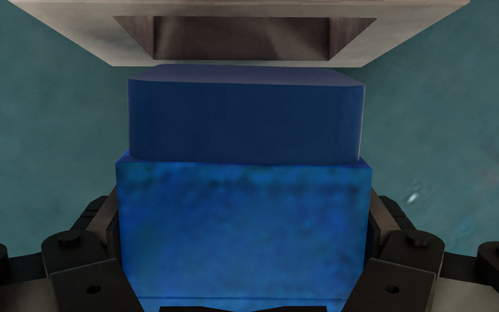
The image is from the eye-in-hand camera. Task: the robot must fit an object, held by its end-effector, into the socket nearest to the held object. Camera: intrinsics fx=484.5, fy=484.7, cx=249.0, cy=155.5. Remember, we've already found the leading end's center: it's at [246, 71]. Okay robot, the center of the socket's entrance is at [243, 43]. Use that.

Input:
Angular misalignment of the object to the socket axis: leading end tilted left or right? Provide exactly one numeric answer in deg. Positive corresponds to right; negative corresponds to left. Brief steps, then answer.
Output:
Leading end at [246, 71]
50 mm back along its center line: [243, 227]
If it were straight, that would be at [246, 238]
The difference has a component of 2.5 px left
At about 3.2 px/mm, that's 2.5 / 3.2 = 0.8 mm
Its rear end leans asin(0.8 / 50) = 1° that way, so its leading end points right
Final answer: 1
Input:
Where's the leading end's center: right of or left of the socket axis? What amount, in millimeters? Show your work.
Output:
Leading end at [246, 71], socket at [243, 43]
Gap along the axis ≈ 9.4 mm
Pushed straight in, it lands at [246, 40]
Its miss has a component of 2.7 px right
Scale that way ≈ 3.31 px/mm
Offset = 2.7 / 3.31 = 0.8 mm
Final answer: right, 0.8 mm
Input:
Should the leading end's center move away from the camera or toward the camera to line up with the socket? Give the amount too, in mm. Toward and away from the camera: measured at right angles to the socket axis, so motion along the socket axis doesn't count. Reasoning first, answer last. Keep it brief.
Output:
Leading end at [246, 71], socket at [243, 43]
Gap along the axis ≈ 9.4 mm
Pushed straight in, it lands at [246, 40]
Its miss has a component of 3.1 px toward the camera
Scale that way ≈ 0.69 px/mm
Offset = 3.1 / 0.69 = 4.5 mm
Final answer: away, 4.5 mm
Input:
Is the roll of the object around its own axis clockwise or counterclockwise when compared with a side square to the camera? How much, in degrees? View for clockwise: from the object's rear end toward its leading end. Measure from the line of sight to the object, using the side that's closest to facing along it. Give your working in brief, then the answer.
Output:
Across its leading end, its midline runs from [143, 70] to [347, 73]
Square to the camera, that would run from [143, 70] to [348, 73]
So it's rolled about 0°
Final answer: 0 degrees
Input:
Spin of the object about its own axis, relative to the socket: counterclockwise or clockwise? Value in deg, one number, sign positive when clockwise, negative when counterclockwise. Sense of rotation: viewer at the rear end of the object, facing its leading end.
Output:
-1
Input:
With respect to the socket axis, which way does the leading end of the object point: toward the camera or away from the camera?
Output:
toward
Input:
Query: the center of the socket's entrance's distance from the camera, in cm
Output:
15.3 cm
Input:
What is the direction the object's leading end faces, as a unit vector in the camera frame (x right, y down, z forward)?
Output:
[0.02, -0.97, -0.25]
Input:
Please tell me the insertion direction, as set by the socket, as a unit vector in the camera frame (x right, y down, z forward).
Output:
[0.00, -1.00, -0.03]
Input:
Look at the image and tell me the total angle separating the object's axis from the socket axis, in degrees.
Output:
13 degrees
